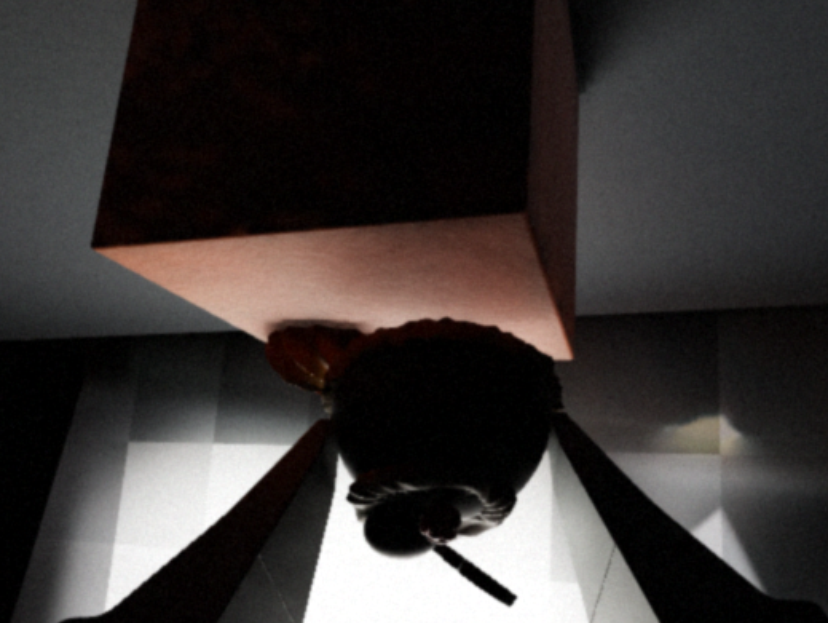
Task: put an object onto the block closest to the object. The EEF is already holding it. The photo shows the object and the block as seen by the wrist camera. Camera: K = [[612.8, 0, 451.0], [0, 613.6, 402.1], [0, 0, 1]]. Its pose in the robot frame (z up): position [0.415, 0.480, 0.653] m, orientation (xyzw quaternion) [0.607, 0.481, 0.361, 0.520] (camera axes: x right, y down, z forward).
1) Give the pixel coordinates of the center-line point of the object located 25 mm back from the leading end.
(442, 473)
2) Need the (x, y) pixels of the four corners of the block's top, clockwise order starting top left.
(85, 248), (527, 209), (575, 360), (305, 365)
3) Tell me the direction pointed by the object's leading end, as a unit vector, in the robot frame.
[0.33, -0.15, -0.93]
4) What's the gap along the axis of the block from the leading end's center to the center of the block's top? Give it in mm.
21 mm
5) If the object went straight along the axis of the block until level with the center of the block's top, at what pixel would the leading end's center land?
(448, 319)
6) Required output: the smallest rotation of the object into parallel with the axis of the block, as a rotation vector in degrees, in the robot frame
[9, 19, 0]
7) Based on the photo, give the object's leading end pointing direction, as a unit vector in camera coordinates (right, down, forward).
[0.00, -0.84, 0.54]
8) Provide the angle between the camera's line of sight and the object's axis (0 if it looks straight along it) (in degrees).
57
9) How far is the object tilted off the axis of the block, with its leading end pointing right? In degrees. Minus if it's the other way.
-1
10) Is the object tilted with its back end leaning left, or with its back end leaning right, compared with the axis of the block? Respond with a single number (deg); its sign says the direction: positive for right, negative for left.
+1
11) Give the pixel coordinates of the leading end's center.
(443, 391)
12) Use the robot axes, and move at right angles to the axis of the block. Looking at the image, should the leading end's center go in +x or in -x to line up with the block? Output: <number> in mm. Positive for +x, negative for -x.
-6
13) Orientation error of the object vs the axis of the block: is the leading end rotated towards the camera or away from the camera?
Away
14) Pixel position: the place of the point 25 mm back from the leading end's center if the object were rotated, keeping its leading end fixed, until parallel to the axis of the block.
(437, 482)
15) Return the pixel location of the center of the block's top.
(376, 315)
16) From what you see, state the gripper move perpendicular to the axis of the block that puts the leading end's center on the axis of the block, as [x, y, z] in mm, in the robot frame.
[-6.1, -19.3, 0.0]
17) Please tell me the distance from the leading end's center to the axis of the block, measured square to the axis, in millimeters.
20
